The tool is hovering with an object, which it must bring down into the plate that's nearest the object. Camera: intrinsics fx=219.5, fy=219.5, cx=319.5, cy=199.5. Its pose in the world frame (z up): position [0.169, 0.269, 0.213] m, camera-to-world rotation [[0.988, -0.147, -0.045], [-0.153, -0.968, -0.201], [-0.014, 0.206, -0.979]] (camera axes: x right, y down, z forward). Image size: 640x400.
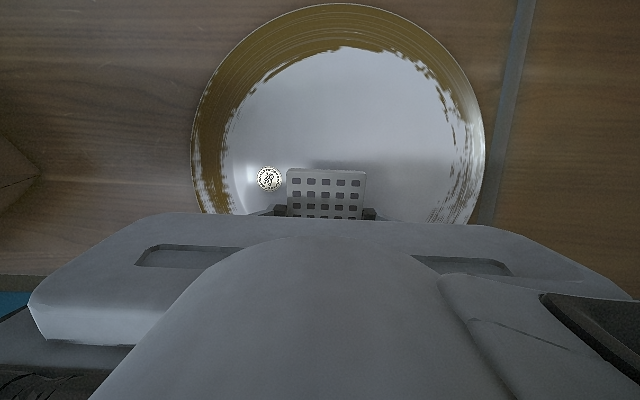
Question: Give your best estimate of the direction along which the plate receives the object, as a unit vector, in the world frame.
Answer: [0.00, 0.00, -1.00]
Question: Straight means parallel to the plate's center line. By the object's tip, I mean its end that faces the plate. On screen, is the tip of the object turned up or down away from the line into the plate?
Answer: up
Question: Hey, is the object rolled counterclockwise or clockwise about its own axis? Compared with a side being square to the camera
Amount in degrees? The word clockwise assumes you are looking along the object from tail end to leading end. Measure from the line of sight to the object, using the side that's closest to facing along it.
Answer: Clockwise, 1 degree
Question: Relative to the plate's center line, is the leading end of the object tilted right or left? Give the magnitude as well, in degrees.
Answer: Right, 1 degree
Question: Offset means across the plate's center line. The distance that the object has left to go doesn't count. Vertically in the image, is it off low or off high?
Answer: Low
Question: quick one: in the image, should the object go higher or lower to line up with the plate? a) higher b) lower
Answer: a
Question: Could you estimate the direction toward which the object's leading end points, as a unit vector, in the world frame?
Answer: [0.05, 0.23, -0.97]
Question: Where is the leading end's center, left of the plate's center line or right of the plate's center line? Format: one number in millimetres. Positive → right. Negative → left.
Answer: -11
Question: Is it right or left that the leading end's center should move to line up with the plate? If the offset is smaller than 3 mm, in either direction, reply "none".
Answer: Right
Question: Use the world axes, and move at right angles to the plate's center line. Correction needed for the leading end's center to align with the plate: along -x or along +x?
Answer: +x
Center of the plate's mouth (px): [336, 173]
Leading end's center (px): [324, 216]
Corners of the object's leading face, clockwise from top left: [288, 167], [364, 170], [354, 256], [290, 253]
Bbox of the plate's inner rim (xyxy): [193, 6, 482, 299]
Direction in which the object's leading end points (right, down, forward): [0.03, -0.43, 0.90]
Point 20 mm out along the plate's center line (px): [337, 175]
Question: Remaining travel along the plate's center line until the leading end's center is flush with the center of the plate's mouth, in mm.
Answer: Can't tell exactly when looking along the axis: roughly 11 to 32 mm. A look from the side would help.
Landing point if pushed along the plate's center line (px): [324, 209]
